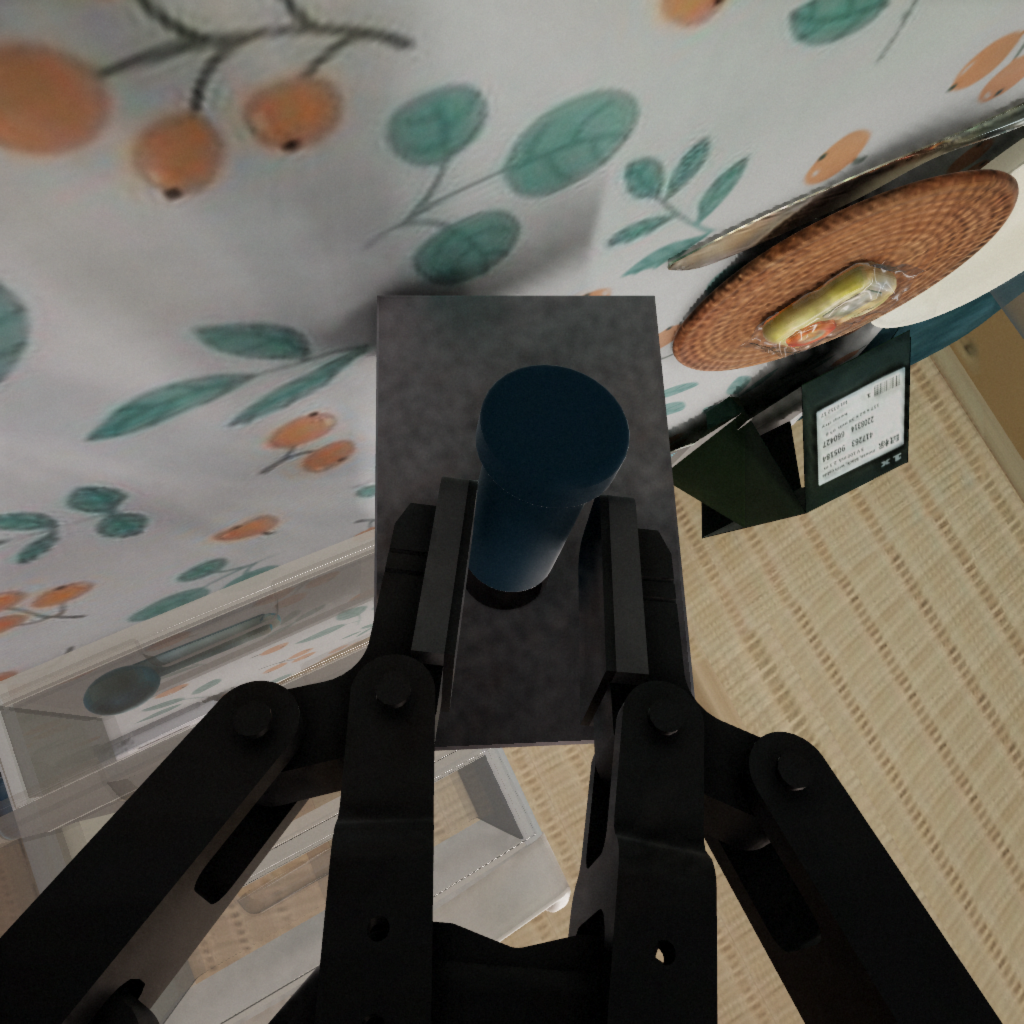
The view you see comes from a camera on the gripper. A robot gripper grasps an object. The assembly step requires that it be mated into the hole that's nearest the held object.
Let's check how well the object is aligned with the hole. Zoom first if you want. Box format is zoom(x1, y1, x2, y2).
zoom(320, 350, 660, 690)
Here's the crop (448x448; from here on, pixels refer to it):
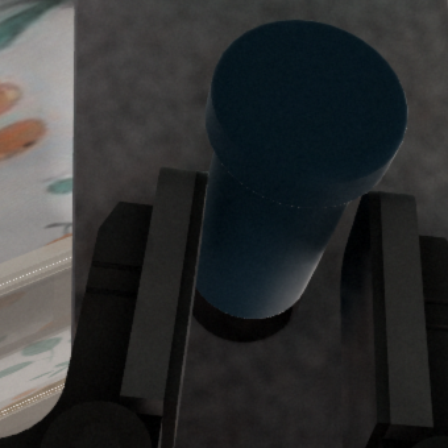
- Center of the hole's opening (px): (243, 281)
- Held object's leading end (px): (248, 263)
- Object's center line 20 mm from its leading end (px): (271, 203)
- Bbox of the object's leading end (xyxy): [187, 211, 308, 319]
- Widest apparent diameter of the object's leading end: 123 px
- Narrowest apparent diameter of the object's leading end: 106 px
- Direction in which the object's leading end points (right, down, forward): [-0.18, 0.51, 0.84]
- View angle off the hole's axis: 11°
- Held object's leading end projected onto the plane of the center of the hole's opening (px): (243, 279)
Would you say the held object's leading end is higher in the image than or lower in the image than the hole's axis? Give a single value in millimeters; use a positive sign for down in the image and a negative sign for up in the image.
-0.3
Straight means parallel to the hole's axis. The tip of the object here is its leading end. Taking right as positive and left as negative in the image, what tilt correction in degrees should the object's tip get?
7°
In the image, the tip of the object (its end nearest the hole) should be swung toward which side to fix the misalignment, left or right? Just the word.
right
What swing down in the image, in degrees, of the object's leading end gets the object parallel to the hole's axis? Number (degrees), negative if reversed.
-16
